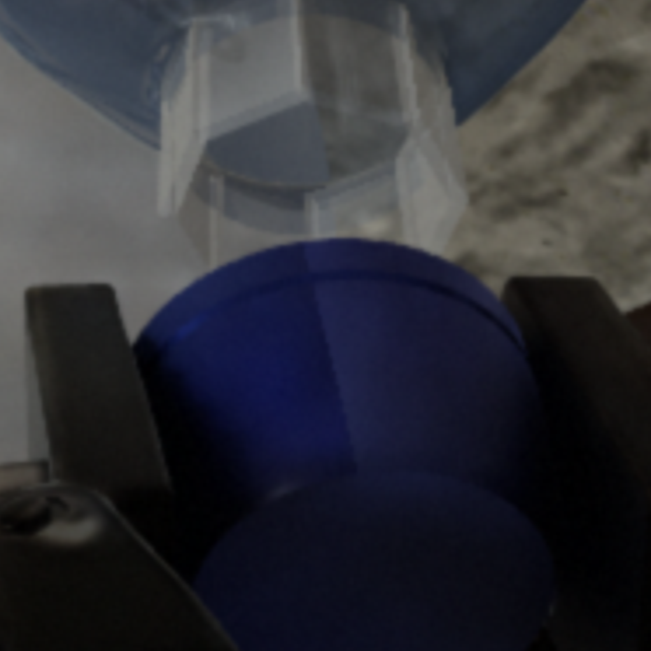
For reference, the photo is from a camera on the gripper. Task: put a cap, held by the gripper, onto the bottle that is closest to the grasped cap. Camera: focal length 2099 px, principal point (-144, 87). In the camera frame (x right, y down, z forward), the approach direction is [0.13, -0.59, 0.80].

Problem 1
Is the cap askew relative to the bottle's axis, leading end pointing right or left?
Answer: left
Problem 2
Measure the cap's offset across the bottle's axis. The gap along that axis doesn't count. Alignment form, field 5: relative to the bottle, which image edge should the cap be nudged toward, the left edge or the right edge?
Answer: Right edge
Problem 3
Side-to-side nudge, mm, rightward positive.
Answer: 0.6 mm
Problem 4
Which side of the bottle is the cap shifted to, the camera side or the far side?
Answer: The camera side, 1.0 mm.
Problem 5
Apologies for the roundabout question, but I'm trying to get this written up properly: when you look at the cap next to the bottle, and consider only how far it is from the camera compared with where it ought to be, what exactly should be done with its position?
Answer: Move it farther from the camera
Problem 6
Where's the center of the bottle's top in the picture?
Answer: (312, 210)
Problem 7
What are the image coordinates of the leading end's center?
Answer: (317, 390)
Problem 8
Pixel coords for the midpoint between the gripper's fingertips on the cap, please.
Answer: (303, 398)
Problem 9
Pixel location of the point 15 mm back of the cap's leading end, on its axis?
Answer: (352, 532)
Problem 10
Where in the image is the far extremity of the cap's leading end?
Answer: (328, 532)
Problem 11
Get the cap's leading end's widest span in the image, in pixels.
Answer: 413
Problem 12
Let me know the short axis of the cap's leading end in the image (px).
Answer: 299
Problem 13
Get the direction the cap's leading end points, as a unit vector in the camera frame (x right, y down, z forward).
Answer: [0.01, -0.56, 0.83]
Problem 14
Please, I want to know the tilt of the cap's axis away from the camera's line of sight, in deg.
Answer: 44
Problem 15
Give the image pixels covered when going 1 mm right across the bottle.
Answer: 11.8
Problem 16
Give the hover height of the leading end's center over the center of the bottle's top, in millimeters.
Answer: 23.3
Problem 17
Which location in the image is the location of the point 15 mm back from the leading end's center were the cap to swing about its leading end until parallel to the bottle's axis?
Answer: (327, 536)
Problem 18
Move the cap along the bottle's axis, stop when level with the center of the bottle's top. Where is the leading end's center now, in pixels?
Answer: (304, 201)
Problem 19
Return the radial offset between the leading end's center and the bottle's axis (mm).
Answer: 1.2
